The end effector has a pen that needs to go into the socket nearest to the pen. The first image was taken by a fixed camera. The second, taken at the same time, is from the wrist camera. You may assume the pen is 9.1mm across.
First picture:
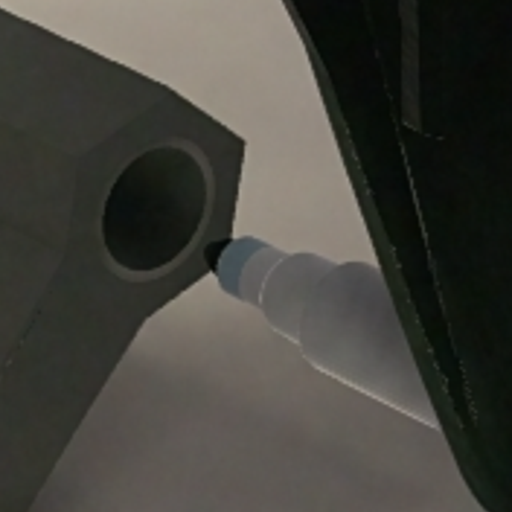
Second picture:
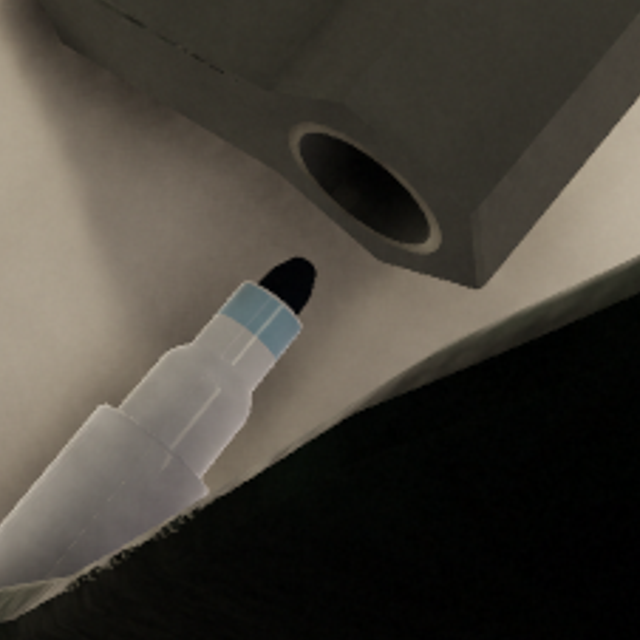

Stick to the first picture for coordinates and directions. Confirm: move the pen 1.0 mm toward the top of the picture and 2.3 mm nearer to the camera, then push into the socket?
Yes. It's already straight, so go ahead.
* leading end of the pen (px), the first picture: [209, 249]
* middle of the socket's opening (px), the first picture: [154, 209]
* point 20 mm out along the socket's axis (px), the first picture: [315, 289]
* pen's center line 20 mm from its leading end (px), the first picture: [375, 331]
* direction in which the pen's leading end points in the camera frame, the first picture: [-0.55, -0.32, 0.78]
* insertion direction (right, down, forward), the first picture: [-0.54, -0.32, 0.78]
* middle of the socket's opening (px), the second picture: [363, 189]
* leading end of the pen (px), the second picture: [308, 262]
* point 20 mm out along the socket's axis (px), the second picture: [168, 422]
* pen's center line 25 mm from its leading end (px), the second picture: [68, 552]
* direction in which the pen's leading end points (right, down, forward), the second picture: [0.64, -0.76, 0.10]
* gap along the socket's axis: 5.4 mm
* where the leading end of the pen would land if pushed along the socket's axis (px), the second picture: [358, 202]
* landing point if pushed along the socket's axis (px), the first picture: [167, 228]
